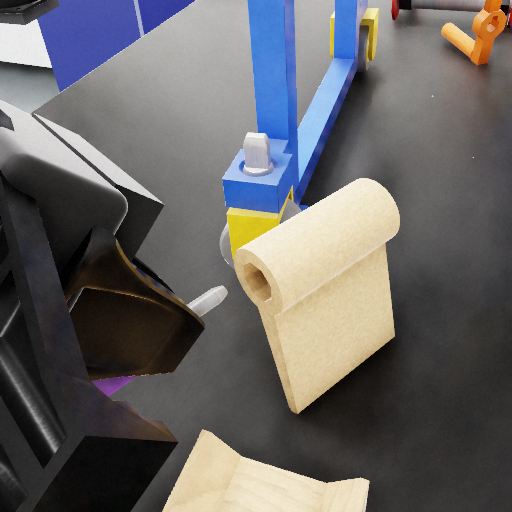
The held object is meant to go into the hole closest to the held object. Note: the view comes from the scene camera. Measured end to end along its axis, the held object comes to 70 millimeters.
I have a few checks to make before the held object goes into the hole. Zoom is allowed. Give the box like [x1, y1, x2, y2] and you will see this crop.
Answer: [150, 200, 280, 330]
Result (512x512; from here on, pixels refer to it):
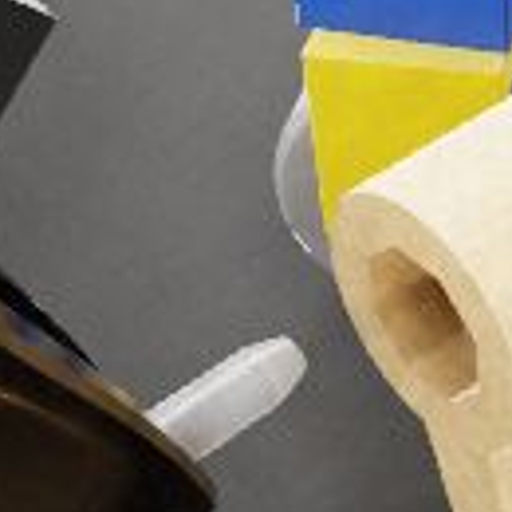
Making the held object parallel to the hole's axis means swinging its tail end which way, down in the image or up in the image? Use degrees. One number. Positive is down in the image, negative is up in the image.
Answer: -2
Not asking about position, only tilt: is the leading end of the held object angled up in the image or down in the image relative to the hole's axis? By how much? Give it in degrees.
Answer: Up, 2°
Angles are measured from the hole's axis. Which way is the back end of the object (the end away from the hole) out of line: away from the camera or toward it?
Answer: Away from the camera
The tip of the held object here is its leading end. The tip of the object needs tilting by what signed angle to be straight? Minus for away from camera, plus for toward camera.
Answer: -5°
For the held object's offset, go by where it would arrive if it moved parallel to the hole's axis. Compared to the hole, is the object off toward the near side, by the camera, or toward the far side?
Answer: Toward the far side, 7.1 mm.
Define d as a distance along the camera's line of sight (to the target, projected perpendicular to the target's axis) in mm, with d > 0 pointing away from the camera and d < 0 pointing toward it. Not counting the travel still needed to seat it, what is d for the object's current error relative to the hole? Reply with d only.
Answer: 7.1
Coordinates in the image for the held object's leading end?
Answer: [295, 352]
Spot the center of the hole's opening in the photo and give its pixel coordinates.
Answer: [422, 324]
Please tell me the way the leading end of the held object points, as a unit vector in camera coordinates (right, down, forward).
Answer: [0.77, -0.52, 0.37]
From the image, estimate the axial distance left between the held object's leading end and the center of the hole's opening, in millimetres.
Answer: 9.0 mm
